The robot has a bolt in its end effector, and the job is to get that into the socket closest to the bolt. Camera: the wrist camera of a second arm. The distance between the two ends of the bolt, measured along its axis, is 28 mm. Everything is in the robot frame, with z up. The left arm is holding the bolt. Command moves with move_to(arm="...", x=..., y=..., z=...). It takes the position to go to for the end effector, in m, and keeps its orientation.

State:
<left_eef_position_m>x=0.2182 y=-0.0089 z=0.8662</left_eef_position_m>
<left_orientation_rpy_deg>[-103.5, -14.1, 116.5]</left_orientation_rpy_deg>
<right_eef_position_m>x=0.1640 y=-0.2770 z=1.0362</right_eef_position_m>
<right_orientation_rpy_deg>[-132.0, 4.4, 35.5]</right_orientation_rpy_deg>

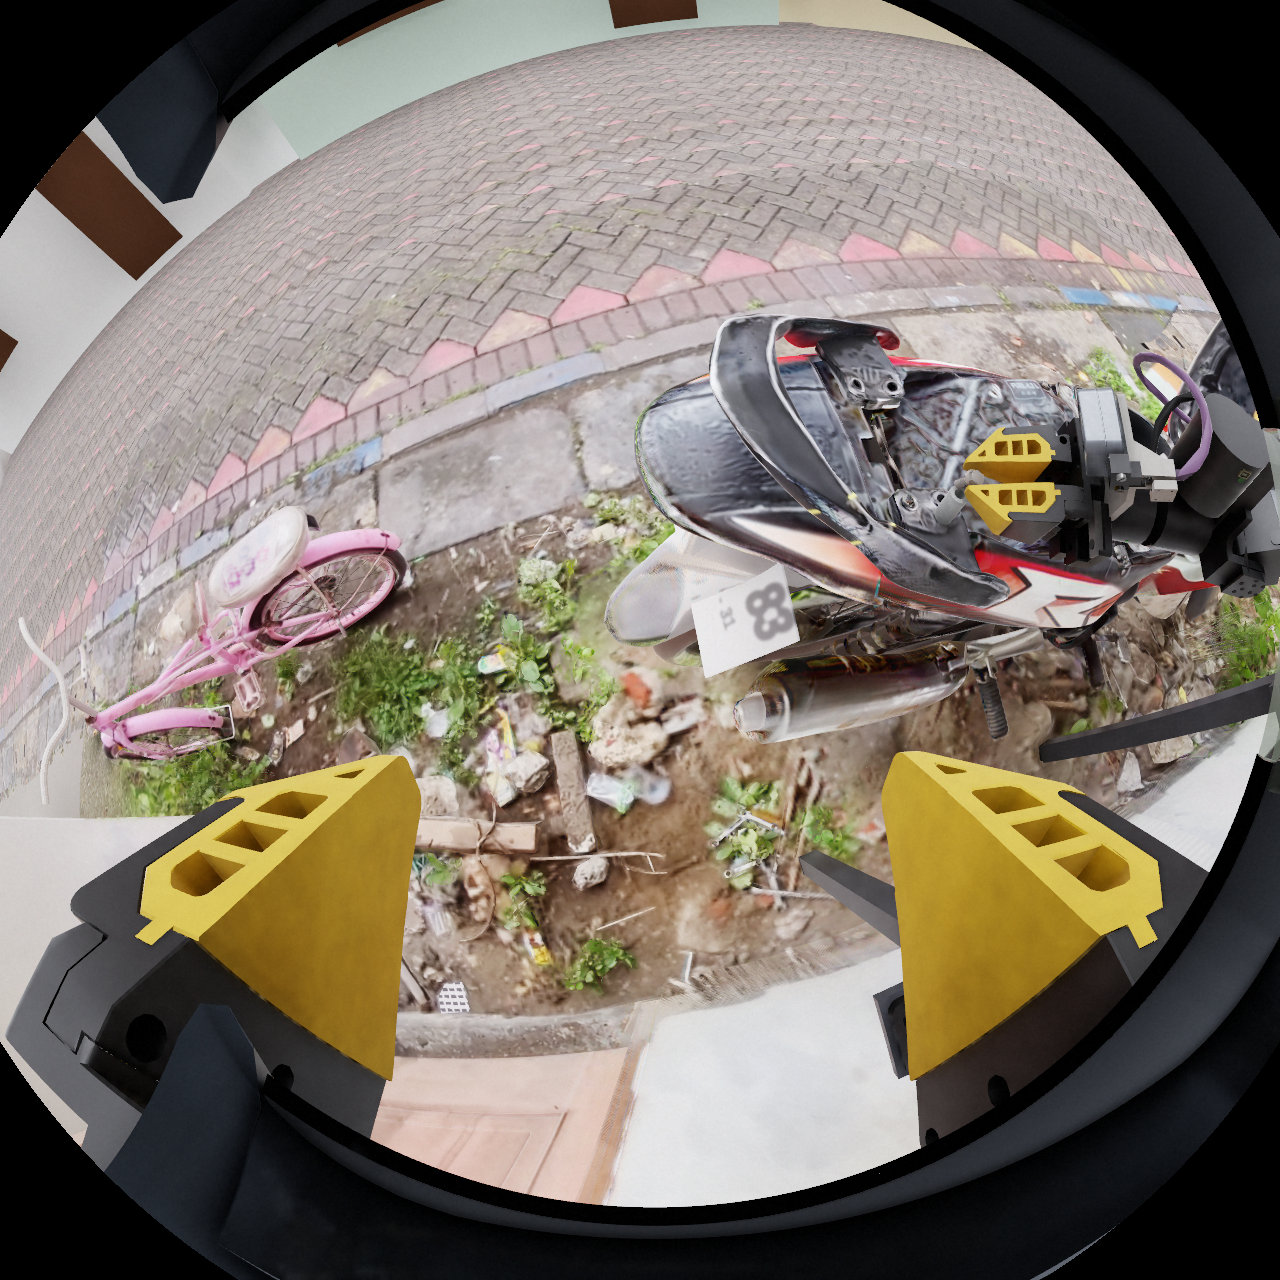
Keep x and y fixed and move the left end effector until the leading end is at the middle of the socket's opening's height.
move_to(arm="left", x=0.2182, y=-0.0089, z=0.8643)
